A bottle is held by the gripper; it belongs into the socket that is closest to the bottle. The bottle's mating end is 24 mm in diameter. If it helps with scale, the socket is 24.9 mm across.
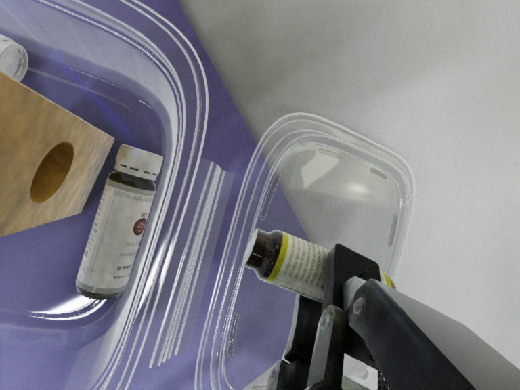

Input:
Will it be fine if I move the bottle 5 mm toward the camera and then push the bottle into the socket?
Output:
Not yet. Swing the bottle's back end 8° away from the camera, pivoting on its leading end. Then make that move, and push it straight in.
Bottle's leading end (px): [250, 246]
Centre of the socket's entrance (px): [54, 172]
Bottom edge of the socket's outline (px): [36, 203]
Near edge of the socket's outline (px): [38, 166]
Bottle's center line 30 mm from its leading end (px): [308, 269]
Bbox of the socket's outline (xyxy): [30, 141, 73, 203]
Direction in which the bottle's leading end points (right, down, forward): [-0.92, -0.38, -0.11]
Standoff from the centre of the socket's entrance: 82 mm
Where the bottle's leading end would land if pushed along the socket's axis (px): [59, 173]
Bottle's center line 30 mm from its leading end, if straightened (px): [305, 268]
